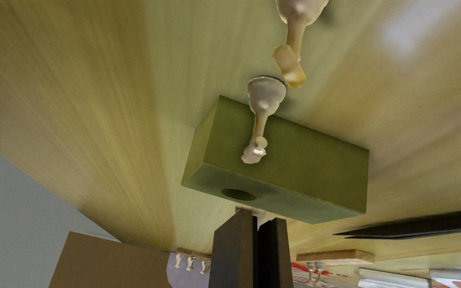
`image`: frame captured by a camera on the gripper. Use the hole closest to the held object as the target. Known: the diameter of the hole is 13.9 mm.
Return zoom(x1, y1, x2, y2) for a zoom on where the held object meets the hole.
zoom(200, 130, 310, 240)
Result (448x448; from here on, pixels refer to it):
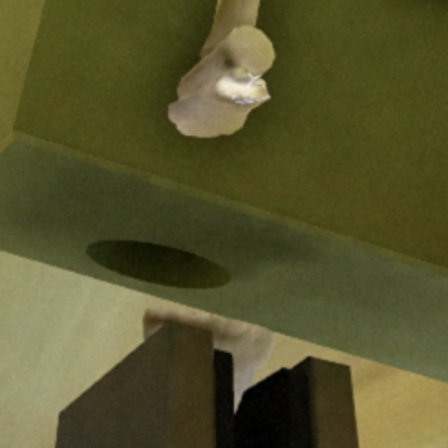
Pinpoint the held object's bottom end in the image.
(209, 321)
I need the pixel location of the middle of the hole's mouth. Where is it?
(158, 265)
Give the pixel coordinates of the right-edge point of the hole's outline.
(231, 280)
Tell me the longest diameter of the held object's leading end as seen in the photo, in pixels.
134 px
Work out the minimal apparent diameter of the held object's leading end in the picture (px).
15 px
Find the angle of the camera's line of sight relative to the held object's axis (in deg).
84 degrees
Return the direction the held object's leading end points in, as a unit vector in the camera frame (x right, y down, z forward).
[0.19, -0.94, 0.28]
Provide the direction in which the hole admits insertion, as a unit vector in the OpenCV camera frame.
[0.20, -0.90, 0.39]
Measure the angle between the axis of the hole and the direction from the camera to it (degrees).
75 degrees
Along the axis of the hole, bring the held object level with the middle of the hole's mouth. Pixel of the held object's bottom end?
(219, 269)
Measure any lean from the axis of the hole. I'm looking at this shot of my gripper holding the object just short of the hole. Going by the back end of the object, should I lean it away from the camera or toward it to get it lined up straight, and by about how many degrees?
Toward the camera, 7°
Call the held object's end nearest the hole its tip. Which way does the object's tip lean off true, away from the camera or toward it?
Toward
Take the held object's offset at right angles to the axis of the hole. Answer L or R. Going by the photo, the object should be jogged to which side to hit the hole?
L
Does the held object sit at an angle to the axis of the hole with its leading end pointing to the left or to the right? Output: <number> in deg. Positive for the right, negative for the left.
-1
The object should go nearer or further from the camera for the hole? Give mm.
Further, 2.8 mm.
